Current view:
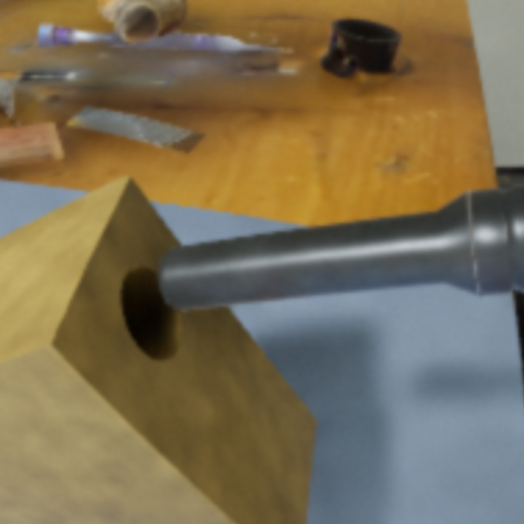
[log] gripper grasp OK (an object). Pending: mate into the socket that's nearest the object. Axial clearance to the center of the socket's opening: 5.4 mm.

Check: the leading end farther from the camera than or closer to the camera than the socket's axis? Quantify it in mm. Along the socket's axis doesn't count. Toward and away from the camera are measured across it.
Closer, 3.1 mm
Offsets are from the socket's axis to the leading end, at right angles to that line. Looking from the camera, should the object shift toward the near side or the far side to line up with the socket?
Far side
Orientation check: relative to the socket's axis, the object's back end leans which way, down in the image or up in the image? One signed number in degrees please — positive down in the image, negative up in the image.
12
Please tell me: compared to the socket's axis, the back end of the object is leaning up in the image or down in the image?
Down
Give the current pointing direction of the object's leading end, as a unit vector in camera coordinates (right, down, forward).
[-0.98, 0.09, 0.19]
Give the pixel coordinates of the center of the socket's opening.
(152, 313)
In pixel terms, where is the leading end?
(169, 280)
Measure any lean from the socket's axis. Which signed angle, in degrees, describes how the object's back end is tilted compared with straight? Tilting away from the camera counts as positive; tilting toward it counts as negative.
+6°
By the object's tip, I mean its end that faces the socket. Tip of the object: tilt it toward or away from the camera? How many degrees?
Away, 6°
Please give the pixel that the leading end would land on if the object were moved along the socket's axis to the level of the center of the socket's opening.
(129, 295)
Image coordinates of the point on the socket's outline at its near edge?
(125, 324)
